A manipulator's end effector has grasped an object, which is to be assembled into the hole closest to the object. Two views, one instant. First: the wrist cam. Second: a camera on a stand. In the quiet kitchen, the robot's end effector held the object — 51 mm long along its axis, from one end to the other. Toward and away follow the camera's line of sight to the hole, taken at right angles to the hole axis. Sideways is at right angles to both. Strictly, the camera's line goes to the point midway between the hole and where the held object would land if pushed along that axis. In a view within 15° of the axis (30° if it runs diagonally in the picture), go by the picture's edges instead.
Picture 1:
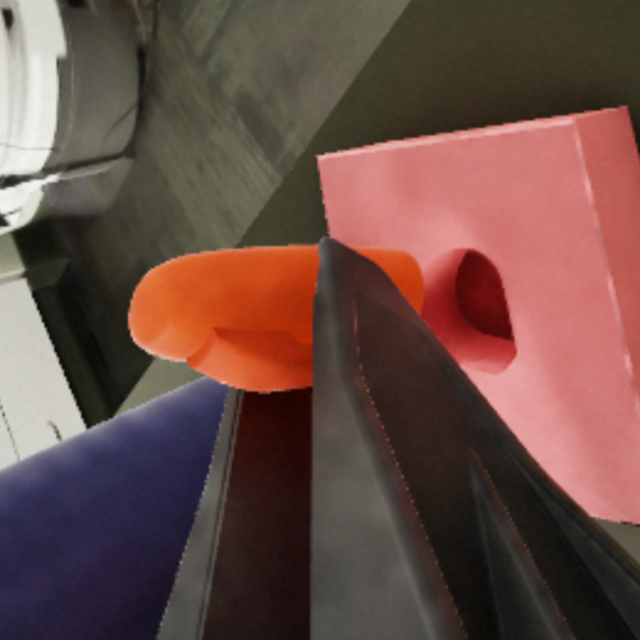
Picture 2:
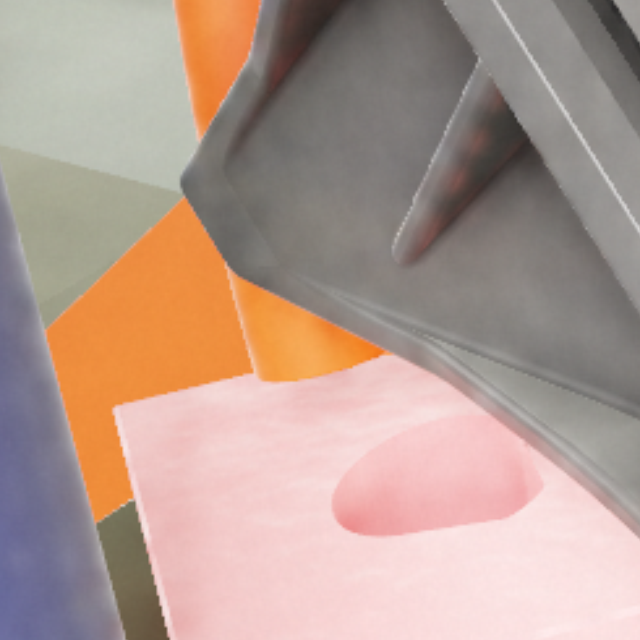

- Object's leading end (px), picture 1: [385, 309]
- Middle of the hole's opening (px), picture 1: [461, 309]
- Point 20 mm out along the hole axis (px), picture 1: [400, 343]
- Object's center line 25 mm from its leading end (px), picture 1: [285, 310]
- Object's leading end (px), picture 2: [351, 348]
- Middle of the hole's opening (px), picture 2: [435, 476]
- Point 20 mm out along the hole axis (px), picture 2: [407, 314]
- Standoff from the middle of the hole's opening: 15.4 mm
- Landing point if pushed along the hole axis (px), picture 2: [374, 470]
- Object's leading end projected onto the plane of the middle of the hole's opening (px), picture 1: [431, 286]
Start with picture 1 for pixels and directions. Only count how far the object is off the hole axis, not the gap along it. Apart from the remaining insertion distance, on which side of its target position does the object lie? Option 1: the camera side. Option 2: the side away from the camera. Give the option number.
2
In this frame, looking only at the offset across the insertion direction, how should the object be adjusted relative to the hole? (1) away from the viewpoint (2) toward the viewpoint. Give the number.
2
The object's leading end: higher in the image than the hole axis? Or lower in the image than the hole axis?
Higher
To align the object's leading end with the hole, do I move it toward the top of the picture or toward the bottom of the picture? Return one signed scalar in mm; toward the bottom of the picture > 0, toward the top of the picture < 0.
6.2
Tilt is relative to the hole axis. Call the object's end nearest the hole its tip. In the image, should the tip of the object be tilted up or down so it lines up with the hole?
up
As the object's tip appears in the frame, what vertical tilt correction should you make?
Tip tilted up
